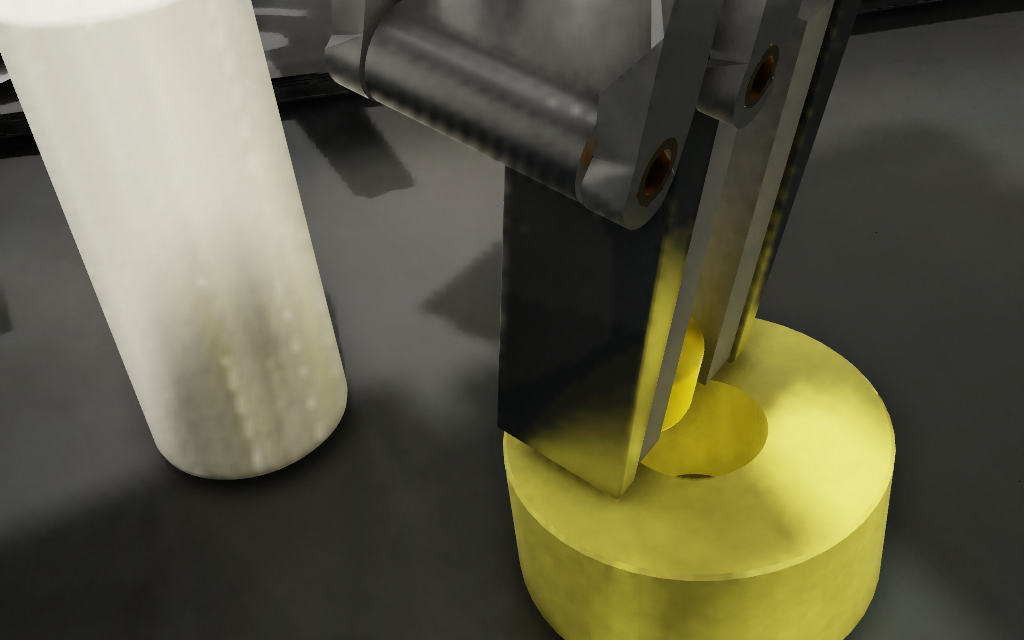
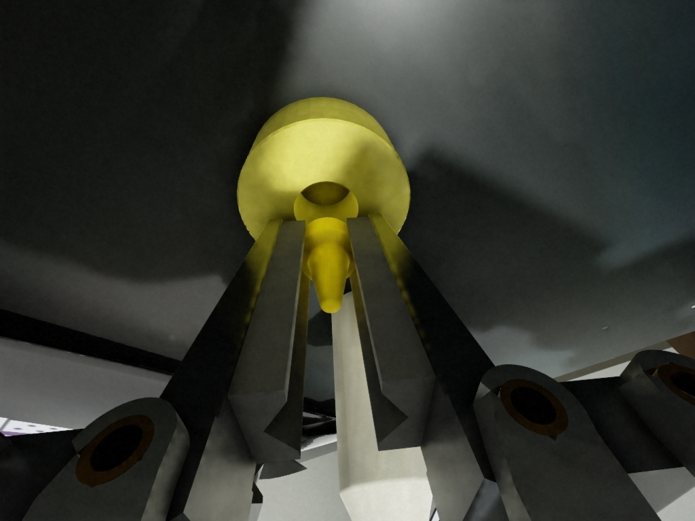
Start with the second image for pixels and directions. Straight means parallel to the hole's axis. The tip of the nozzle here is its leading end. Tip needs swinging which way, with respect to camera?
Toward the camera.

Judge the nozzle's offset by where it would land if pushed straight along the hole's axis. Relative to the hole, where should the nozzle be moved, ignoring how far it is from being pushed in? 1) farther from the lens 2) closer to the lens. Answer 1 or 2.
2

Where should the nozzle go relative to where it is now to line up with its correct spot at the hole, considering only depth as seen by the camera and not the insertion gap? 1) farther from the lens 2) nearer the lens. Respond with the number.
2

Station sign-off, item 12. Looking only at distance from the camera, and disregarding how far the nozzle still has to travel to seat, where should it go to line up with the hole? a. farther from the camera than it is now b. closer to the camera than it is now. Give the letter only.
b
